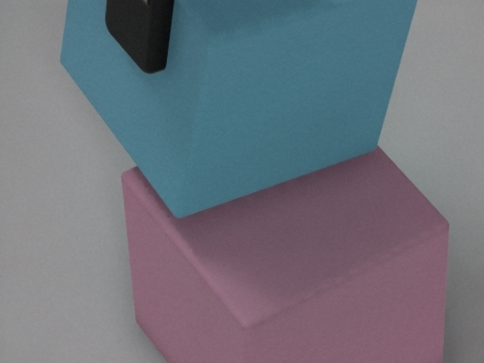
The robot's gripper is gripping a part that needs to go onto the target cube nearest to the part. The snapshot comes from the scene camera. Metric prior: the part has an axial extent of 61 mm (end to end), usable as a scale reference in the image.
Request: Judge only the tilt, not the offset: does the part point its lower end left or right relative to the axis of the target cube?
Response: left

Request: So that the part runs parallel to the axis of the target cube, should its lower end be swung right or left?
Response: right

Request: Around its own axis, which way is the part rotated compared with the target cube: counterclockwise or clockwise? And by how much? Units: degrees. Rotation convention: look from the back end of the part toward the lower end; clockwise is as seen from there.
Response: 0°

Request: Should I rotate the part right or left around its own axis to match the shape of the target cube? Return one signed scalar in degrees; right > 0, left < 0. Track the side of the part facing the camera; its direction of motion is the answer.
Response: 0

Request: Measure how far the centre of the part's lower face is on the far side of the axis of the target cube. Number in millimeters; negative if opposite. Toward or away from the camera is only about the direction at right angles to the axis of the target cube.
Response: 23

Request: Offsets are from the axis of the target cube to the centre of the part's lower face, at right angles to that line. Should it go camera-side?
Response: Yes.

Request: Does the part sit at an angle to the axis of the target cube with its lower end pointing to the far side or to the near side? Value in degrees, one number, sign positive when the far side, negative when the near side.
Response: -1

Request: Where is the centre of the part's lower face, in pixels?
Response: (217, 106)

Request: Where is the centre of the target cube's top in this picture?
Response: (283, 196)

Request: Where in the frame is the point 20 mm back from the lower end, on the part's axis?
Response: (229, 49)

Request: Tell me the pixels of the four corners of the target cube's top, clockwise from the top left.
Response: (117, 171), (318, 76), (452, 222), (244, 328)

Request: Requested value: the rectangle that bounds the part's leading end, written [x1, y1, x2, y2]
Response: [57, 1, 378, 222]

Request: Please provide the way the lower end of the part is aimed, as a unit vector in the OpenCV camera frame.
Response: [-0.17, 0.67, 0.72]

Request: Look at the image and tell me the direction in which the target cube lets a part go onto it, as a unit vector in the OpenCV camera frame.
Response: [0.01, 0.66, 0.75]

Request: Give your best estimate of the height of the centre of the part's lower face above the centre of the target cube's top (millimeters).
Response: 10

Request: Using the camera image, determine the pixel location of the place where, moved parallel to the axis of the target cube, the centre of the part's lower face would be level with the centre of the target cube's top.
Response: (218, 134)

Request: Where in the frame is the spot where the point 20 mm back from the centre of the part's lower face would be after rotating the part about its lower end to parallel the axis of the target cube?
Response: (214, 50)

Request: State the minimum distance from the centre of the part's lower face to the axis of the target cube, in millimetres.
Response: 27

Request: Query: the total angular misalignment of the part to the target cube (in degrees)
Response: 11
